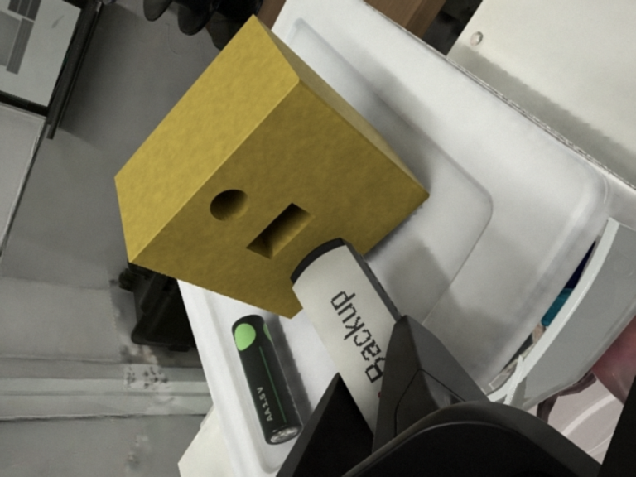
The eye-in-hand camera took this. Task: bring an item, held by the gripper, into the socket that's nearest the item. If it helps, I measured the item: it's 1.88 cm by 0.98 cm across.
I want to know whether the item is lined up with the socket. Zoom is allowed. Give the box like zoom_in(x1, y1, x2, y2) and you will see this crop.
zoom_in(180, 160, 450, 430)
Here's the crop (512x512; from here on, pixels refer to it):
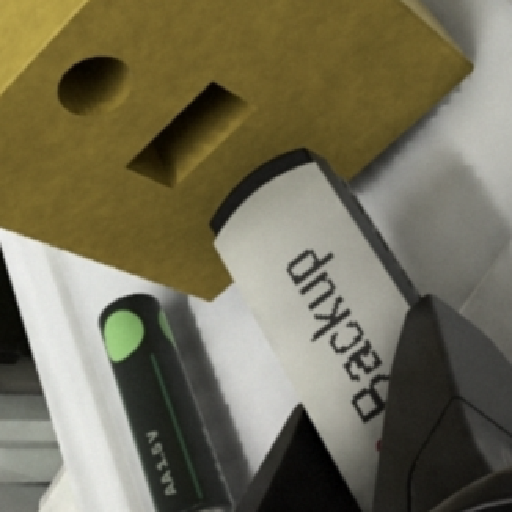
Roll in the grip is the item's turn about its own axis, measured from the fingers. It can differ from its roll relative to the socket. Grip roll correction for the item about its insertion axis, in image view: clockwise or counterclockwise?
counterclockwise
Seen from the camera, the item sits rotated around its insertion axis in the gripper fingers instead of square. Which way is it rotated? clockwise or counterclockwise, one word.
clockwise
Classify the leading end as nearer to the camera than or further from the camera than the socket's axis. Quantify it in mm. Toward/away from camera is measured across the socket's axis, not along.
Nearer, 0.2 mm
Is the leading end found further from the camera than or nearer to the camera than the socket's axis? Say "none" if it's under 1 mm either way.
none
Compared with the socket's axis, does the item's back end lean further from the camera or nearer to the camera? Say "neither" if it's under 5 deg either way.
Further
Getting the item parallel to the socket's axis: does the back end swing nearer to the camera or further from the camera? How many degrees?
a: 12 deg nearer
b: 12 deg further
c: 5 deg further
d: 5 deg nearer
a
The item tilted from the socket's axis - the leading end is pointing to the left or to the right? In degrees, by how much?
Left, 4 deg
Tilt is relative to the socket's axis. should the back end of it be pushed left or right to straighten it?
left
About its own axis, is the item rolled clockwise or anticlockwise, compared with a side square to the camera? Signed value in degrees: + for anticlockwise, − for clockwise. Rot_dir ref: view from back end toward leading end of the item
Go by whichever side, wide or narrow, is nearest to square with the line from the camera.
17
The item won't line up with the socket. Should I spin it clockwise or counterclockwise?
Spin it 5° counterclockwise.
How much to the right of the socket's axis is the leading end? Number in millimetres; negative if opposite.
6.5
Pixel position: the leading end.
[261, 179]
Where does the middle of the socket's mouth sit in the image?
[191, 137]
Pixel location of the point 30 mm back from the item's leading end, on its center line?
[368, 354]
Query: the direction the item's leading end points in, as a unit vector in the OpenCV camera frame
[-0.47, -0.75, 0.47]
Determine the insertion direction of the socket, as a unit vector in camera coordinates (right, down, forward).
[-0.36, -0.68, 0.64]
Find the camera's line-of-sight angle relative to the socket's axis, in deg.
48 deg
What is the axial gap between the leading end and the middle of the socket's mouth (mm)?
13.7 mm
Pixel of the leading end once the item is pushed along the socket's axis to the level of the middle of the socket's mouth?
[229, 118]
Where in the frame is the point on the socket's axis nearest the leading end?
[221, 200]
